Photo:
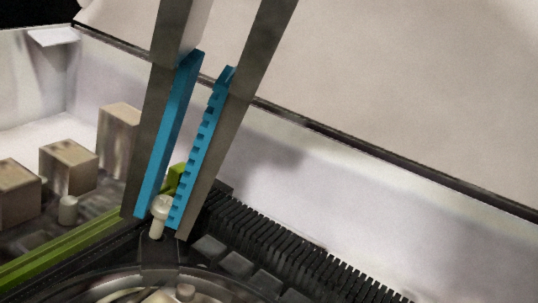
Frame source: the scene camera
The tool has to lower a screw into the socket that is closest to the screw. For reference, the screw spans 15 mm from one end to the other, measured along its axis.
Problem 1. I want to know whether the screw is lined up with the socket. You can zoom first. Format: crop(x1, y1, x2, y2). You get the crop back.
crop(110, 180, 210, 280)
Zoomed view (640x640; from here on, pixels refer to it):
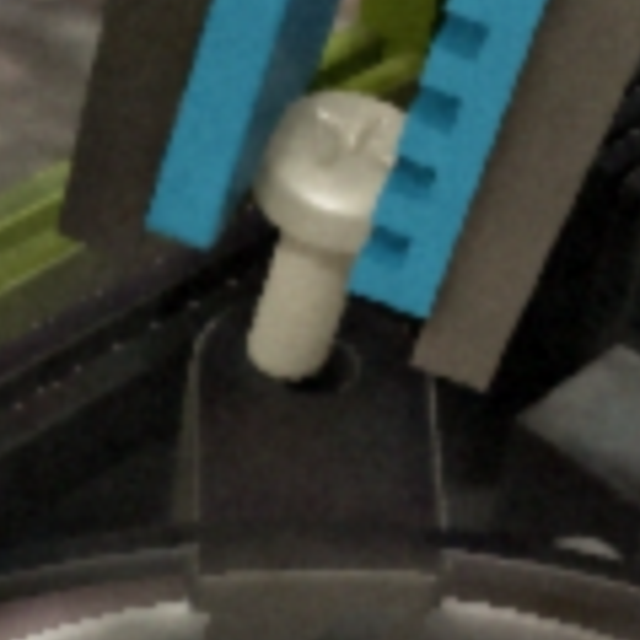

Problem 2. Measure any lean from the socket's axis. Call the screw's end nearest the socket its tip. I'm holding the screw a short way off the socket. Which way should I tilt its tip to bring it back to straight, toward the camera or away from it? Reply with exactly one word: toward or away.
toward

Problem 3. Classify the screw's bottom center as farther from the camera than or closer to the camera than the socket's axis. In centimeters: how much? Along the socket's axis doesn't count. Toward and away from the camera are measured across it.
0.1 cm closer

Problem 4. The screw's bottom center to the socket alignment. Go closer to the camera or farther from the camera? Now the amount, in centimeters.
0.1 cm farther

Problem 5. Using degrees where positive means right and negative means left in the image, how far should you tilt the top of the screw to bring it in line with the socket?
-5°

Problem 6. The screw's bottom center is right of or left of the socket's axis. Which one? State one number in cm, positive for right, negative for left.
-0.1

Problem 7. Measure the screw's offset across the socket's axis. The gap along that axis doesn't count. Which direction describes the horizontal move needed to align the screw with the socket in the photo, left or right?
Right

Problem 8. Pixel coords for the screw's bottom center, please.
(286, 353)

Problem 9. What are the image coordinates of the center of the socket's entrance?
(313, 362)

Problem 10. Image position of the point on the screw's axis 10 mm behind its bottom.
(329, 218)

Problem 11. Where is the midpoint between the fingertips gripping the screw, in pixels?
(335, 189)

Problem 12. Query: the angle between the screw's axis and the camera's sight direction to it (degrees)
41

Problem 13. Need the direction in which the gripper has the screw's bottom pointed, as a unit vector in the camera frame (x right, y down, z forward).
[-0.35, 0.76, 0.55]

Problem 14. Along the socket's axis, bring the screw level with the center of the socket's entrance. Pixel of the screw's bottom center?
(282, 376)

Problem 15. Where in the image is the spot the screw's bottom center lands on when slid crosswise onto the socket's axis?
(317, 340)

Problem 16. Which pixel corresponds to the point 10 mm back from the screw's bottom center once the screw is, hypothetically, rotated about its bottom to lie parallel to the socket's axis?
(313, 194)
